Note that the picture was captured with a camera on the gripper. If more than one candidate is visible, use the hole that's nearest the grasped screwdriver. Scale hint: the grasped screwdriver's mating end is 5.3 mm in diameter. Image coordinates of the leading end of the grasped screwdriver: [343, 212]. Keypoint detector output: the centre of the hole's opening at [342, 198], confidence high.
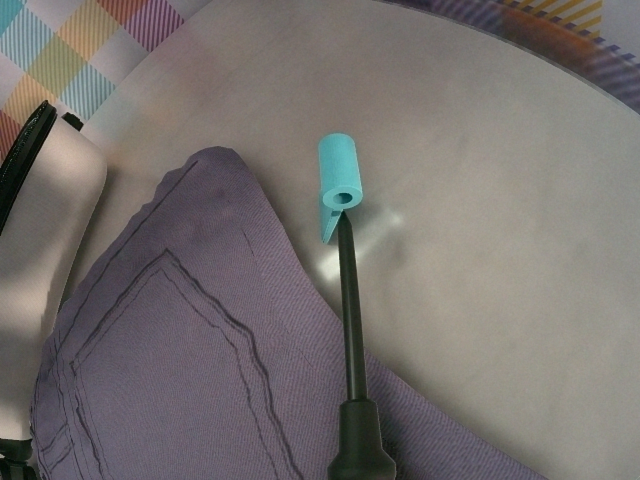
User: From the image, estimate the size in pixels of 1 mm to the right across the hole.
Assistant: 3.0
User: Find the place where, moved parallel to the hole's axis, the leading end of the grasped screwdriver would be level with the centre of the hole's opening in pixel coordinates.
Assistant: [343, 211]
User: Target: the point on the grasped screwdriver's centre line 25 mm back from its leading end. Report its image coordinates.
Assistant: [348, 270]
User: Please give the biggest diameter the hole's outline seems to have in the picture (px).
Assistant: 20
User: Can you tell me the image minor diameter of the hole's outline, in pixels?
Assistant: 11
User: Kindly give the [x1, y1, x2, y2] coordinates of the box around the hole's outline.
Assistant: [332, 192, 352, 204]
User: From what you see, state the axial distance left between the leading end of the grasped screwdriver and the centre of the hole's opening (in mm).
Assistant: 0.3
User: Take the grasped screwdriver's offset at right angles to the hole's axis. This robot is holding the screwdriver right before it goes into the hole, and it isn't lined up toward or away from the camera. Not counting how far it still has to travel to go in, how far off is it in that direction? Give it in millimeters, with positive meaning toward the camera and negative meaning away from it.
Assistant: -8.5 mm
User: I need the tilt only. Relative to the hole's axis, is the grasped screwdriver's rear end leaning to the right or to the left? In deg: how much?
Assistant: 1° left
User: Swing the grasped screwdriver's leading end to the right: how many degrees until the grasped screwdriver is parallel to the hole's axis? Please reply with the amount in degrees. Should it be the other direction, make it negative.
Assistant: -1
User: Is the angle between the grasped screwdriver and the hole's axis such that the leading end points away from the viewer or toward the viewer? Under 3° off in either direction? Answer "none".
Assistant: away
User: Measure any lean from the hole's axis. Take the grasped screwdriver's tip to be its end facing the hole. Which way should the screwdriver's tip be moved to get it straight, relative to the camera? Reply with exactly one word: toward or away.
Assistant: toward
